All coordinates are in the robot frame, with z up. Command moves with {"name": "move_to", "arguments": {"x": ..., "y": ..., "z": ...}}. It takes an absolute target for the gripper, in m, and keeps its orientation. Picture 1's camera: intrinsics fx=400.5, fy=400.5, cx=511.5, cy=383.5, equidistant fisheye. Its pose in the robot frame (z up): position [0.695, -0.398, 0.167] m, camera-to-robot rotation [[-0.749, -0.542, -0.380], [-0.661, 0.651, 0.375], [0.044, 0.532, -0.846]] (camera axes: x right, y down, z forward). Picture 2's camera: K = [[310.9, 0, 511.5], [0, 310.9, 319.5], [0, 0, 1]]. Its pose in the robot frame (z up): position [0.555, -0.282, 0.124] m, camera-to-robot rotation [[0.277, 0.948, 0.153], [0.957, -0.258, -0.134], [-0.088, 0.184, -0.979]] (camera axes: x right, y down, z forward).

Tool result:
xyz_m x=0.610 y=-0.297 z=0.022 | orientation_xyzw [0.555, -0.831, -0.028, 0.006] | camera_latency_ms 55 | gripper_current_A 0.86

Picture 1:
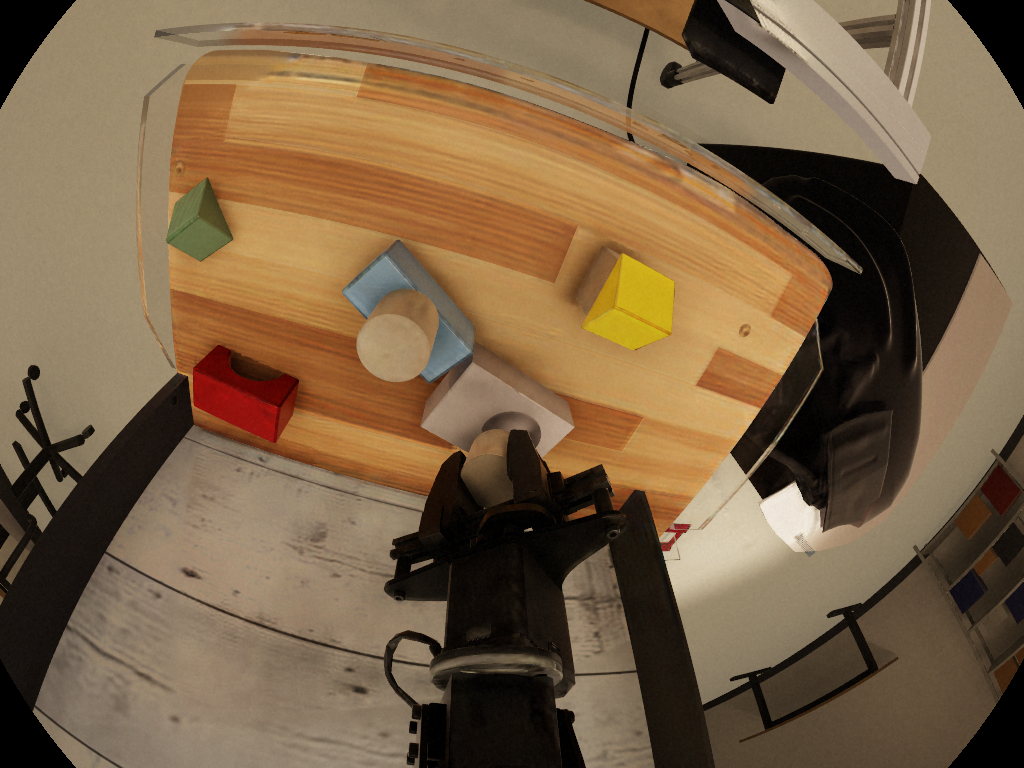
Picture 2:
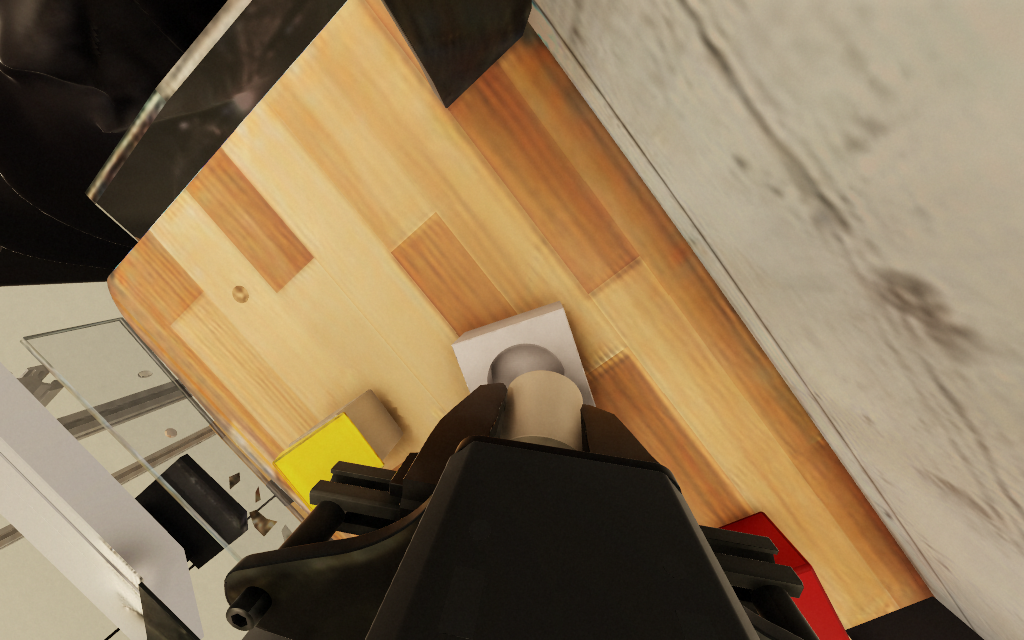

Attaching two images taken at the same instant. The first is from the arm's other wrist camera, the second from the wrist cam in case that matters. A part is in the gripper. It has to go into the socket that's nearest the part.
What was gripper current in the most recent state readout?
0.86 A

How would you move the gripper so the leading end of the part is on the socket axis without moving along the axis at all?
{"name": "move_to", "arguments": {"x": 0.606, "y": -0.303, "z": 0.022}}

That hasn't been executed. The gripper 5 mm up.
{"name": "move_to", "arguments": {"x": 0.610, "y": -0.297, "z": 0.027}}
